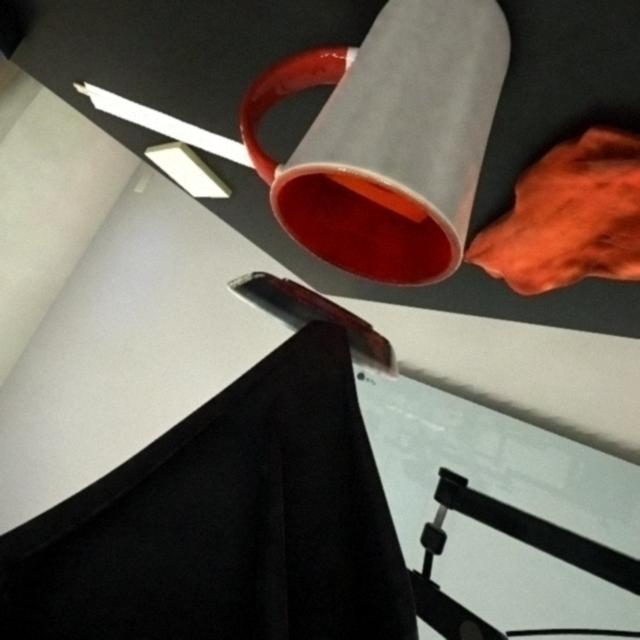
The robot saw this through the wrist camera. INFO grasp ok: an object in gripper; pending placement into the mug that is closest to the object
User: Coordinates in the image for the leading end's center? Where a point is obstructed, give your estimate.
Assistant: (328, 302)
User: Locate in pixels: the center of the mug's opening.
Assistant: (358, 241)
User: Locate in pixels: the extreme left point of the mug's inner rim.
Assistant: (275, 206)
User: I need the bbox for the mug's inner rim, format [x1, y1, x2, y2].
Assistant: [276, 175, 451, 284]
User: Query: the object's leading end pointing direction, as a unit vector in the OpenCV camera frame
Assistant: [0.48, -0.87, -0.02]
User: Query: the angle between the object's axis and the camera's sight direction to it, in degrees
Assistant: 88°
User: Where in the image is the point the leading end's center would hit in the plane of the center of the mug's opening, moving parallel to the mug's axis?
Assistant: (353, 243)
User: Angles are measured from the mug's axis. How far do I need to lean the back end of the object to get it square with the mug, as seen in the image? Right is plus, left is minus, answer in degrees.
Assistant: 6°
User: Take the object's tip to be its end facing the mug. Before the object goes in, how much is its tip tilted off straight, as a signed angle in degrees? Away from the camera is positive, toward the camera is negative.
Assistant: -12°
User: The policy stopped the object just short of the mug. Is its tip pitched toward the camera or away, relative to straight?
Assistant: Its tip is pitched toward the camera.
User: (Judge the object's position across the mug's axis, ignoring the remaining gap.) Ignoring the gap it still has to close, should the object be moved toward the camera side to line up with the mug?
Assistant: Yes
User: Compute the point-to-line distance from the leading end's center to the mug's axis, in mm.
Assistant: 4 mm
